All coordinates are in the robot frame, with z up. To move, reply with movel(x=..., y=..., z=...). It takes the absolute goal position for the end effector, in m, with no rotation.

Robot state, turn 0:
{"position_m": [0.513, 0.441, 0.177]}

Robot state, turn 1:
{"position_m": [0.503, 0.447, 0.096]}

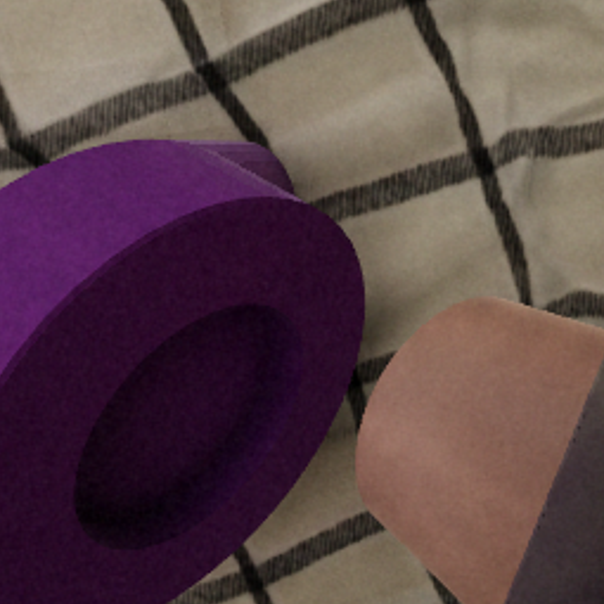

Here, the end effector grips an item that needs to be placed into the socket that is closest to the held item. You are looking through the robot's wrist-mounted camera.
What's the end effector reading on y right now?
0.447
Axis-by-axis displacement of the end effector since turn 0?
[-0.010, 0.006, -0.081]
